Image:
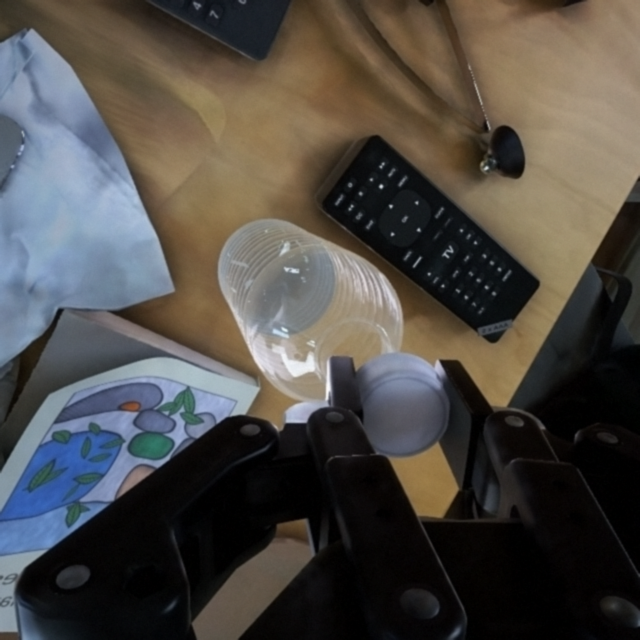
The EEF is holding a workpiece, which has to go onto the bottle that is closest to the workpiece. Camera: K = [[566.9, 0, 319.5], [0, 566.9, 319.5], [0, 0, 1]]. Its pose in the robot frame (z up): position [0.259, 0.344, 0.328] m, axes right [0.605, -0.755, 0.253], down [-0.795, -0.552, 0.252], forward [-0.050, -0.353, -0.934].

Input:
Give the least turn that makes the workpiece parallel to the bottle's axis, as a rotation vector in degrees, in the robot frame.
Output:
[8, 11, 0]
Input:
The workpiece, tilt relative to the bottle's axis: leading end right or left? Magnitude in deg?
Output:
Right, 13°
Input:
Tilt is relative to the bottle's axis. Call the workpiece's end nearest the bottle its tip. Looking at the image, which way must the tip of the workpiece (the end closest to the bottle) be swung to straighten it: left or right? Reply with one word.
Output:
left
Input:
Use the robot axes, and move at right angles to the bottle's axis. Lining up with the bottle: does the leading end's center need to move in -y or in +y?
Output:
+y
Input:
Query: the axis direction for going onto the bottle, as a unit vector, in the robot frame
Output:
[0.00, 0.00, -1.00]
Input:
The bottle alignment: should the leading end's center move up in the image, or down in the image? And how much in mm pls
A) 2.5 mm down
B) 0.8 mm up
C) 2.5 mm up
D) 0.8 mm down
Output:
C
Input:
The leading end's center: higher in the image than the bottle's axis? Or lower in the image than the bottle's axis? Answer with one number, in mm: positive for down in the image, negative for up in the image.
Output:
2.5
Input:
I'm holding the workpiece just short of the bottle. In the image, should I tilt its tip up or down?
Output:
Down
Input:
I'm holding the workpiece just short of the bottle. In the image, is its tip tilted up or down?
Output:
Up
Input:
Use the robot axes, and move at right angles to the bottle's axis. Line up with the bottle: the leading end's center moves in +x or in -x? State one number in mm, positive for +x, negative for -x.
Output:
0.3
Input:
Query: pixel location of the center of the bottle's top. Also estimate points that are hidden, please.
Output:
[354, 357]
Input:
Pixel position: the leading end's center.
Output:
[394, 397]
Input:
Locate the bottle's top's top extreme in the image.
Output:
[355, 317]
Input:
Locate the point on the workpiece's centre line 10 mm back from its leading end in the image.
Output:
[400, 413]
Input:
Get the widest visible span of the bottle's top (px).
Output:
82 px
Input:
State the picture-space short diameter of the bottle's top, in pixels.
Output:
73 px
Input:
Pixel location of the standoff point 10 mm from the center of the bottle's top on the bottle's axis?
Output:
[364, 367]
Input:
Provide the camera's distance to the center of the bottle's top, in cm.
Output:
19.2 cm
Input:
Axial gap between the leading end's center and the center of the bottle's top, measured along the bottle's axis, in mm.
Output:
30.0 mm
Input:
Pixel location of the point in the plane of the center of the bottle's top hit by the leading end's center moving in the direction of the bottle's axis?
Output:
[361, 363]
